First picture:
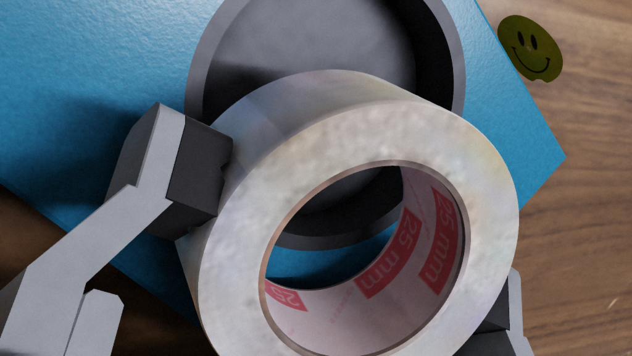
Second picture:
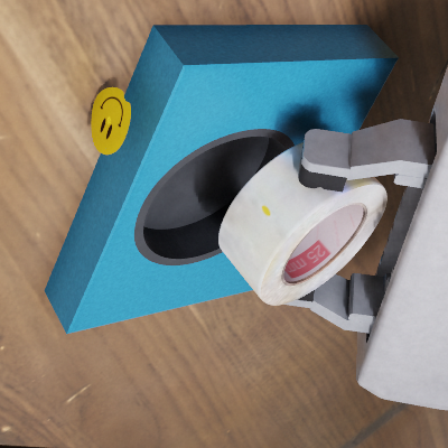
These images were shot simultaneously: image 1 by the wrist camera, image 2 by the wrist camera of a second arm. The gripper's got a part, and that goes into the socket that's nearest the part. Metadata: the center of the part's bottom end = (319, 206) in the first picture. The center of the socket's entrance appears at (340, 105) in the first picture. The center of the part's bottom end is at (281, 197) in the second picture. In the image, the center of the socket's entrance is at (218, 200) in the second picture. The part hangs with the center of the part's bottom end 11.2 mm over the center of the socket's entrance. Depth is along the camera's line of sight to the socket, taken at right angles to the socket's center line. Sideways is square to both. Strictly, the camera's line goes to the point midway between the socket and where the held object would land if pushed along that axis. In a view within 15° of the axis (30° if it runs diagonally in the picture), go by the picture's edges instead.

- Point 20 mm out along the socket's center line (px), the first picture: (383, 122)
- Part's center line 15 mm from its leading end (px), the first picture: (344, 235)
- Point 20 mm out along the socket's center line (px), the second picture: (242, 234)
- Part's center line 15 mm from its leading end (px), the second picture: (303, 222)
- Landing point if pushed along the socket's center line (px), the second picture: (267, 179)
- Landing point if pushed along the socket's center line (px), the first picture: (299, 192)
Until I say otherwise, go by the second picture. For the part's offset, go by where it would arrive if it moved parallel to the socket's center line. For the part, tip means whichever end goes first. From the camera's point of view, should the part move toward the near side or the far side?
Toward the near side.
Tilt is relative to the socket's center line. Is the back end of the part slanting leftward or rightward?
It slants rightward.
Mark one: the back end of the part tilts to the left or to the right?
right
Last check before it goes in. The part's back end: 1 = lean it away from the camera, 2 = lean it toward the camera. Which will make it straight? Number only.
2
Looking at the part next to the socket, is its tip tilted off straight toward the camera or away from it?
Its tip is tilted off toward the camera.
